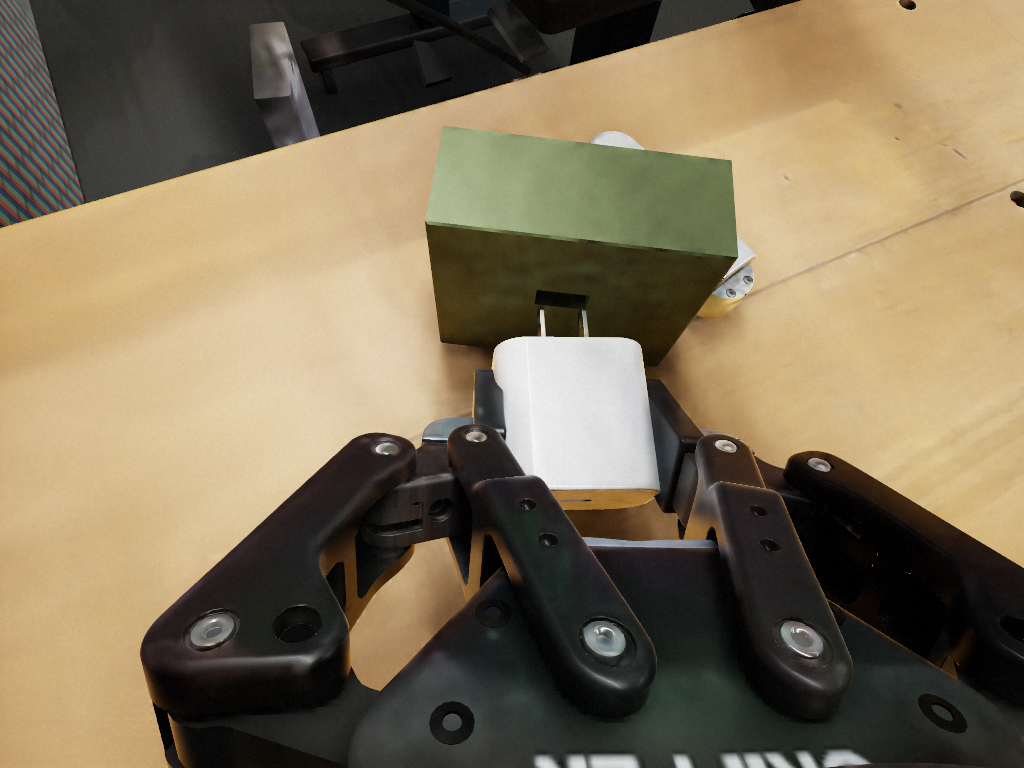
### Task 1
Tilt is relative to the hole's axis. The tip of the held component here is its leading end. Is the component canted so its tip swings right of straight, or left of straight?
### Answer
Left

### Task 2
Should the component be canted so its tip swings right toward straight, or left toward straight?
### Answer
Right

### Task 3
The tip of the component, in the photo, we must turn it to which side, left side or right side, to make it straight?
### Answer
right

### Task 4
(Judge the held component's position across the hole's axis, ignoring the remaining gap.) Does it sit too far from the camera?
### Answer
No.

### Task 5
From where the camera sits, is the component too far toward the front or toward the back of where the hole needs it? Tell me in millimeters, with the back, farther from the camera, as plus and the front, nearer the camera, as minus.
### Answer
-3.2 mm
